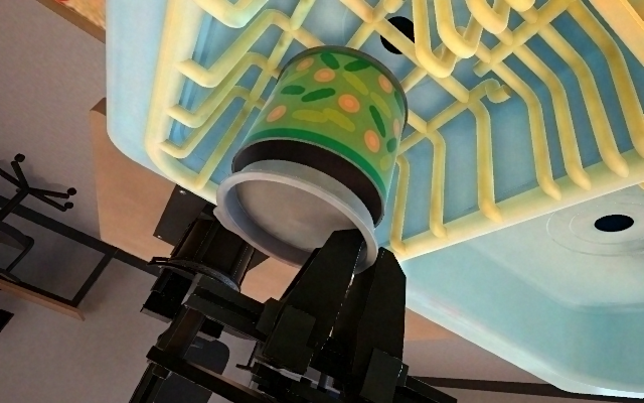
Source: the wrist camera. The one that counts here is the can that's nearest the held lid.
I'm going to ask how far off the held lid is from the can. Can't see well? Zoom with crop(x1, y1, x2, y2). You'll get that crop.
crop(150, 70, 420, 340)
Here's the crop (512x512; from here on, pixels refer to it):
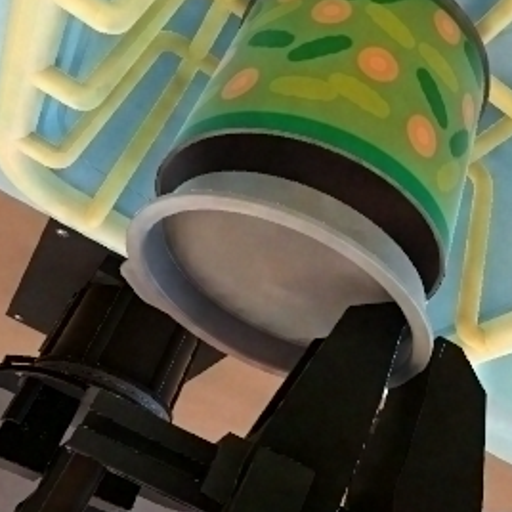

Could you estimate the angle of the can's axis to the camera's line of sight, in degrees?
56.9 degrees

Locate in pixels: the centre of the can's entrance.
x=296, y=239

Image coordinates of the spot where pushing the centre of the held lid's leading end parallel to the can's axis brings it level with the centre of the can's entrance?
x=298, y=251

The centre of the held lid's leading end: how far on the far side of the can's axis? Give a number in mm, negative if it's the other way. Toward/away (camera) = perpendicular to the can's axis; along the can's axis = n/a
3.9

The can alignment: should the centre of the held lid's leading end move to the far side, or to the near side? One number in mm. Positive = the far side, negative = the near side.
-3.9

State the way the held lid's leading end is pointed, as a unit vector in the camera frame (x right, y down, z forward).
[0.33, -0.76, 0.56]

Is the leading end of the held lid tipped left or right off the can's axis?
Right

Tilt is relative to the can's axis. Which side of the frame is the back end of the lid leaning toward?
Left

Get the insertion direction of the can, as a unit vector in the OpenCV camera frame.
[0.28, -0.79, 0.55]

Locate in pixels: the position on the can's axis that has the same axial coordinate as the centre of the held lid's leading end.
x=288, y=259

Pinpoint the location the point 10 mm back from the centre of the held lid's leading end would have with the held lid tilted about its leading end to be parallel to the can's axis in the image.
x=275, y=309
